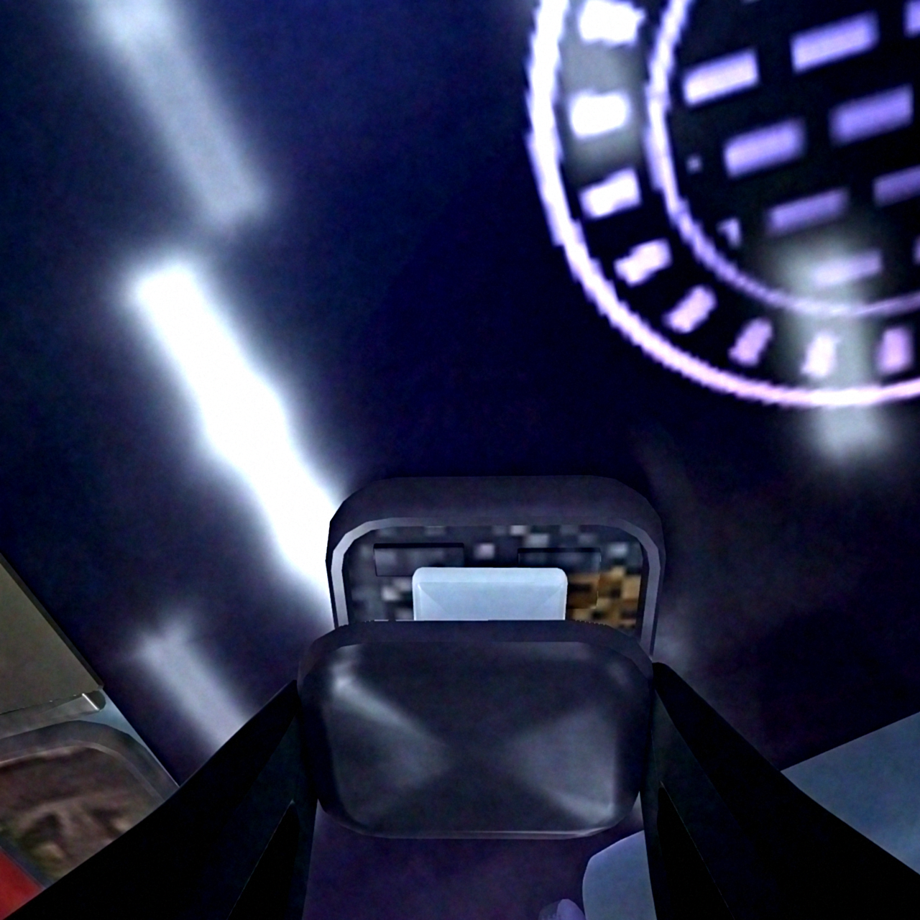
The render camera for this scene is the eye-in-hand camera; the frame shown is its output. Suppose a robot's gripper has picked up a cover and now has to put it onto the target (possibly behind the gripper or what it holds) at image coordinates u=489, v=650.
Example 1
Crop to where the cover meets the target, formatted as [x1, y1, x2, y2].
[330, 360, 860, 890]
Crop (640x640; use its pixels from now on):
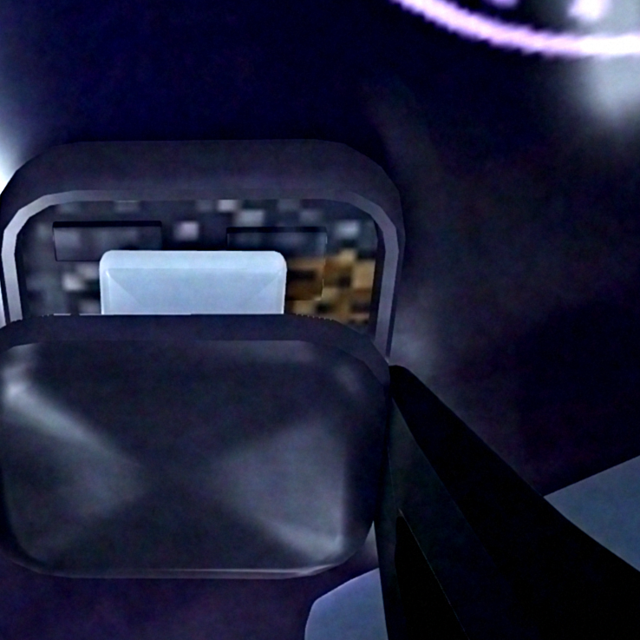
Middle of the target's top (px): (192, 350)
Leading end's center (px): (175, 444)
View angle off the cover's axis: 47°
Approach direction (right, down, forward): [0.02, -0.54, 0.84]
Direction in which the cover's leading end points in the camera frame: [0.02, -0.50, 0.87]
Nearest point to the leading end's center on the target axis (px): (193, 427)
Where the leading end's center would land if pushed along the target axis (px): (176, 366)
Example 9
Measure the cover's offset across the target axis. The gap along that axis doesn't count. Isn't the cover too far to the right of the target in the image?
No
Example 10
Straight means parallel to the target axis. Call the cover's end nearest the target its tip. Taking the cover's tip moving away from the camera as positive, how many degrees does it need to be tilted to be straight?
-3°
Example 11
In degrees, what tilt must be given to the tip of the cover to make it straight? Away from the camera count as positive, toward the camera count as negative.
-3°
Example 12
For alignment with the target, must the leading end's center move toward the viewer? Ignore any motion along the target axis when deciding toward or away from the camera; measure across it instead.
Yes
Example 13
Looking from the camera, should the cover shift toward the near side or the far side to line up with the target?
Near side
